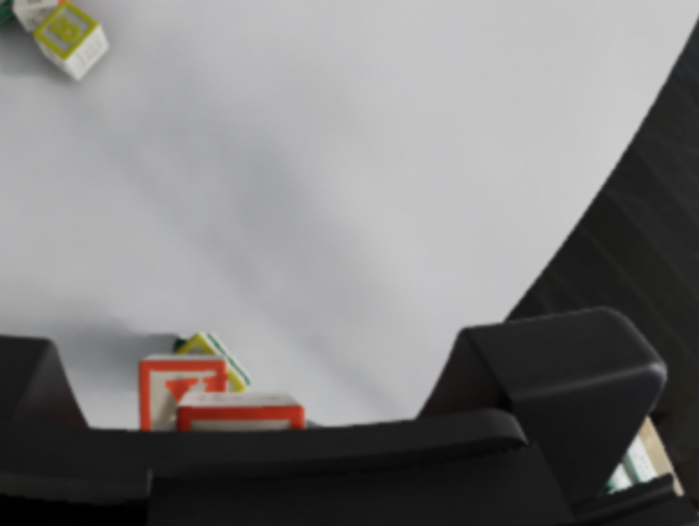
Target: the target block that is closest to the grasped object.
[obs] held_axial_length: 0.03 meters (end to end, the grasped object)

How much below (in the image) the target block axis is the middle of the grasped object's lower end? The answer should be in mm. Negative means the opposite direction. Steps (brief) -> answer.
Leading end at x=237, y=442, target block at x=183, y=403
Gap along the axis ≈ 33.8 mm
Pushed straight on, it lands at x=236, y=421
Its miss has a component of 17.8 px down in the image
Scale that way ≈ 2.82 px/mm
Offset = 17.8 / 2.82 = 6.3 mm
So: 6.3
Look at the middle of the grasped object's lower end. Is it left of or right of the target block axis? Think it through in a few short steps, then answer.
Leading end at x=237, y=442, target block at x=183, y=403
Gap along the axis ≈ 33.8 mm
Pushed straight on, it lands at x=236, y=421
Its miss has a component of 52.9 px right
Scale that way ≈ 2.98 px/mm
Offset = 52.9 / 2.98 = 17.8 mm
So: right
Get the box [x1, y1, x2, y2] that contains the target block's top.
[138, 359, 229, 445]
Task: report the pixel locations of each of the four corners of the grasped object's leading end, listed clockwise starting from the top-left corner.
x=183, y=390, x=291, y=390, x=290, y=489, x=183, y=490
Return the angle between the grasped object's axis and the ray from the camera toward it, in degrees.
12°
